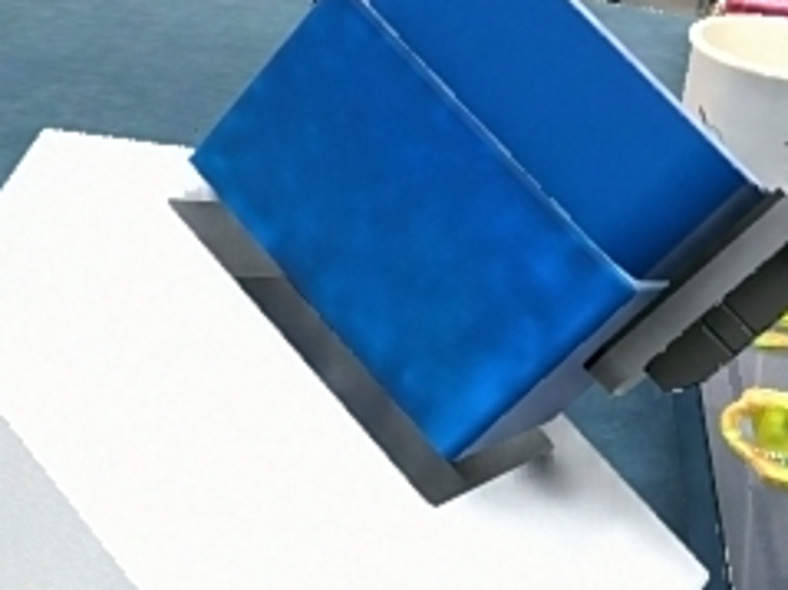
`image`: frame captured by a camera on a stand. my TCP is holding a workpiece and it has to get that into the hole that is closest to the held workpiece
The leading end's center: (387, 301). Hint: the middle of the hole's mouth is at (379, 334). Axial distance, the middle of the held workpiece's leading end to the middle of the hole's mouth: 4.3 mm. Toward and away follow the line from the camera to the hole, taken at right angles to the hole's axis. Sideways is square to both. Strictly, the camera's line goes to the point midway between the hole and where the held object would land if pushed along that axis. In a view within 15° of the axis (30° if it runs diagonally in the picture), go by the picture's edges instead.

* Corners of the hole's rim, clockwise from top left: (162, 197), (341, 210), (557, 447), (432, 510)
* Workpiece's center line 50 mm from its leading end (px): (607, 76)
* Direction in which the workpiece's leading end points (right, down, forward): [-0.65, 0.65, 0.40]
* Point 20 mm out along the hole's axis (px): (459, 249)
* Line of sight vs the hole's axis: 71°
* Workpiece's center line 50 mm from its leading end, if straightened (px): (601, 71)
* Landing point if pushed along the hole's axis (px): (371, 318)

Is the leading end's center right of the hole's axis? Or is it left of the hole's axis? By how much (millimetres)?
Left, 2.9 mm

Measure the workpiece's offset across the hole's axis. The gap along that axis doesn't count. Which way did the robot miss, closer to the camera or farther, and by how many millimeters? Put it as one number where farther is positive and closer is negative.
+3.3 mm

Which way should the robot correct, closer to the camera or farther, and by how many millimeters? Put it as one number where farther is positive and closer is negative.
-3.3 mm

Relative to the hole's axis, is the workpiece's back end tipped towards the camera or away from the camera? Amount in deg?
Away, 2°

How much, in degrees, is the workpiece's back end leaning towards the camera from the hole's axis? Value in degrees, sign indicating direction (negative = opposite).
-2

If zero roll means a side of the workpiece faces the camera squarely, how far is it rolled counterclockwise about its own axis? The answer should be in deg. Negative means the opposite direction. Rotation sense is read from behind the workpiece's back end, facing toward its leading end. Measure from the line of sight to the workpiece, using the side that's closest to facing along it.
-15

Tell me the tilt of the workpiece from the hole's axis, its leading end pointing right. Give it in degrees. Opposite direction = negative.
-1

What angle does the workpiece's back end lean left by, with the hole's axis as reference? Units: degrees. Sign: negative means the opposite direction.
-1
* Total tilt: 3°
